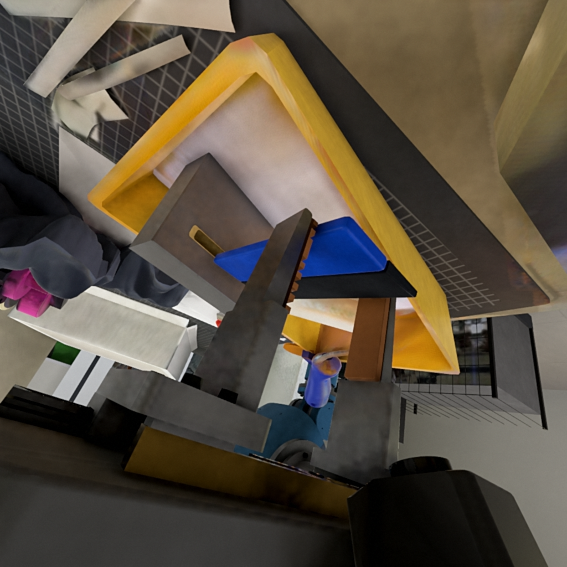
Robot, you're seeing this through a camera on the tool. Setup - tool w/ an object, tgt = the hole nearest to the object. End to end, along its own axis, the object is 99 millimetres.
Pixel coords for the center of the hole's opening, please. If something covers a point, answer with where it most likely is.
[224, 258]
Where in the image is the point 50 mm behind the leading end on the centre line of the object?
[297, 274]
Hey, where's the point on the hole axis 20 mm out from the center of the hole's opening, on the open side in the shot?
[247, 254]
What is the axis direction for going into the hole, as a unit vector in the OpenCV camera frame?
[-0.79, 0.07, 0.61]
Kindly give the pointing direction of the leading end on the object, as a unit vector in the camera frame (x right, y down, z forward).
[-0.62, 0.04, 0.78]
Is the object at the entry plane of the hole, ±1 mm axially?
No
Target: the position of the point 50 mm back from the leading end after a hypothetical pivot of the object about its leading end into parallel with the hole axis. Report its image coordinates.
[312, 271]
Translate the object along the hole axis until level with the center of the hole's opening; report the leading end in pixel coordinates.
[232, 281]
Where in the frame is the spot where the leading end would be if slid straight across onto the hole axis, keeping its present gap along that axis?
[236, 256]
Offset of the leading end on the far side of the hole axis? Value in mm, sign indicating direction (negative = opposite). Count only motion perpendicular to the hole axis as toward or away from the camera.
+3.4
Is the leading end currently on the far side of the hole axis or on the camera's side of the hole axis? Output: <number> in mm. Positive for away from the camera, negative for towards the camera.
+3.4
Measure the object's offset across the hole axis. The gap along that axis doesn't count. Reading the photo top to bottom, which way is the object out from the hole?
Toward the bottom
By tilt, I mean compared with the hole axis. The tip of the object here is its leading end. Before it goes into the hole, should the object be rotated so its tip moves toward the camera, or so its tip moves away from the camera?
It should be rotated so its tip moves toward the camera.
